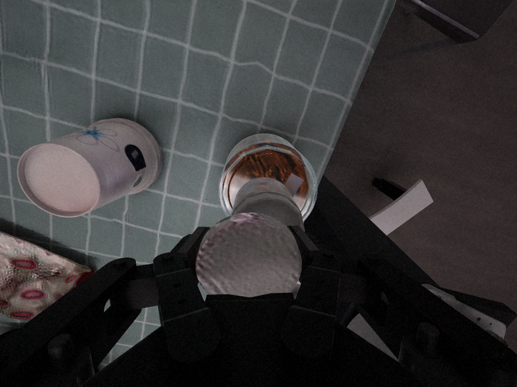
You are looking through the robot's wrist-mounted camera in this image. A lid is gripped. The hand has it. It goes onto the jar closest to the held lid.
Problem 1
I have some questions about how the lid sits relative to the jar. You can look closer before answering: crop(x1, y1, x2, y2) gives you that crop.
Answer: crop(180, 160, 350, 330)
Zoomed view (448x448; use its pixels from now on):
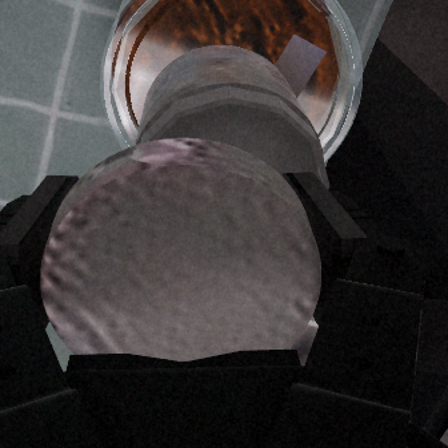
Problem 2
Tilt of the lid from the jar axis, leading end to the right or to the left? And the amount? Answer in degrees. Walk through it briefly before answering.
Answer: Leading end at [181, 254]
10 mm back along its center line: [182, 285]
If it were straight, that would be at [182, 285]
The difference has a component of 0.1 px to the right
At about 5.16 px/mm, that's 0.1 / 5.16 = 0.0 mm
Its rear end leans asin(0.0 / 10) = 0° that way
So: 0 degrees
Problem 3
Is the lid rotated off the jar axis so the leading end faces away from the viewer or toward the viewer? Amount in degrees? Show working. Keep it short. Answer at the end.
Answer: Leading end at [181, 254]
10 mm back along its center line: [182, 285]
If it were straight, that would be at [182, 285]
The difference has a component of 0.7 px away from the viewer
At about 4.25 px/mm, that's 0.7 / 4.25 = 0.2 mm
Its rear end leans asin(0.2 / 10) = 1° that way, so its leading end points toward the viewer
So: 1 degree toward
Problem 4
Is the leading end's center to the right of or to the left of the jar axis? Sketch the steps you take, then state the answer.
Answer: Leading end at [181, 254], jar at [230, 189]
Gap along the axis ≈ 25.1 mm
Pushed straight on, it lands at [181, 193]
Its miss has a component of 49.5 px to the left
Scale that way ≈ 4.08 px/mm
Offset = 49.5 / 4.08 = 12.1 mm
So: Left
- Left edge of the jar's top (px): [131, 198]
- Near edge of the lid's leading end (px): [169, 137]
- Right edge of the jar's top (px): [329, 181]
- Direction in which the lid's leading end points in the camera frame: [-0.04, -0.37, 0.93]
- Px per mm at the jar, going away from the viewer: 3.6
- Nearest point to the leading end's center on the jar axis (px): [239, 249]
